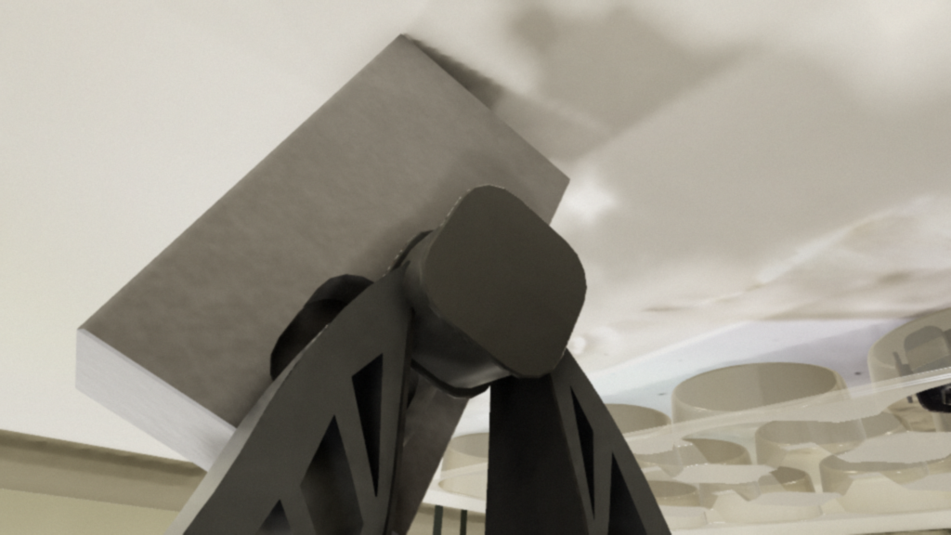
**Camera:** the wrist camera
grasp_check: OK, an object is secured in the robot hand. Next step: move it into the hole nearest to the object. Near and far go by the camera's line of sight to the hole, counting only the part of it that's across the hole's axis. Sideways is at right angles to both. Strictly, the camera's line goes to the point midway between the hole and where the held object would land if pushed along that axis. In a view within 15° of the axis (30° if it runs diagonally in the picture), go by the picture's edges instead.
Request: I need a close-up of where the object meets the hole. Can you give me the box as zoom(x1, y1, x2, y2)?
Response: zoom(200, 105, 630, 535)
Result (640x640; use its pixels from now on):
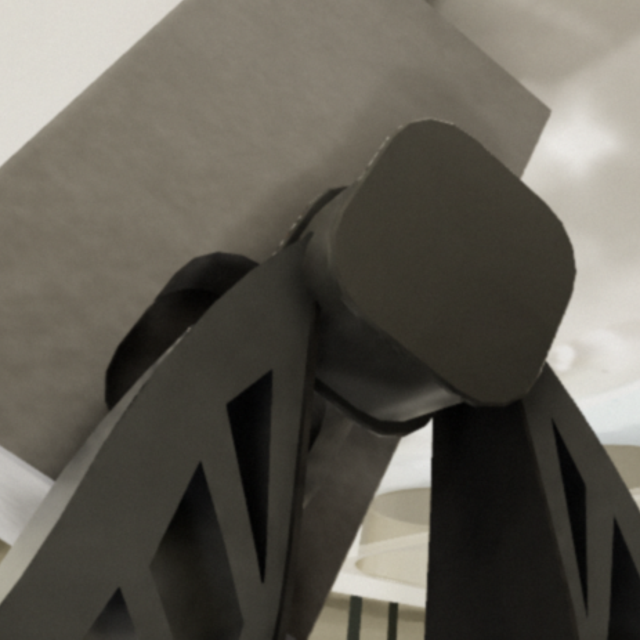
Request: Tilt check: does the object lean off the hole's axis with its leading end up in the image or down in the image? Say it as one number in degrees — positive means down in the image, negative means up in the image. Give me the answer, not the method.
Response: -4
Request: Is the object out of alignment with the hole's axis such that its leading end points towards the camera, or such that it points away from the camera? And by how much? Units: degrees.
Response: Away, 4 degrees
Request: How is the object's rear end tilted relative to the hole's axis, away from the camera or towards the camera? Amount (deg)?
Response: Towards, 4 degrees
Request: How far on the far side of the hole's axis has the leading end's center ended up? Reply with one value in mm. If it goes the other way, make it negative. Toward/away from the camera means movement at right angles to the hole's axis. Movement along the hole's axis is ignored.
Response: 10.8
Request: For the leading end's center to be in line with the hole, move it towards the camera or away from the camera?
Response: Towards
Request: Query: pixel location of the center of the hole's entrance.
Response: (247, 379)
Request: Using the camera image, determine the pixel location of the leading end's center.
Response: (367, 310)
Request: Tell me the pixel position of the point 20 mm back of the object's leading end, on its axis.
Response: (460, 257)
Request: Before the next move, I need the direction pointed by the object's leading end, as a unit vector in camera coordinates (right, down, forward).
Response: [-0.53, 0.33, 0.78]
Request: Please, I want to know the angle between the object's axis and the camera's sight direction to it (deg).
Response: 34 degrees
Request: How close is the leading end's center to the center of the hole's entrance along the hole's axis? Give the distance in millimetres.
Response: 14.2 mm
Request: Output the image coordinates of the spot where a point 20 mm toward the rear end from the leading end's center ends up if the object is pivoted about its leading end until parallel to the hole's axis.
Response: (459, 240)
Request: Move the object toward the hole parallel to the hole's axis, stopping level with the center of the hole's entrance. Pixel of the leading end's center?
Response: (315, 348)
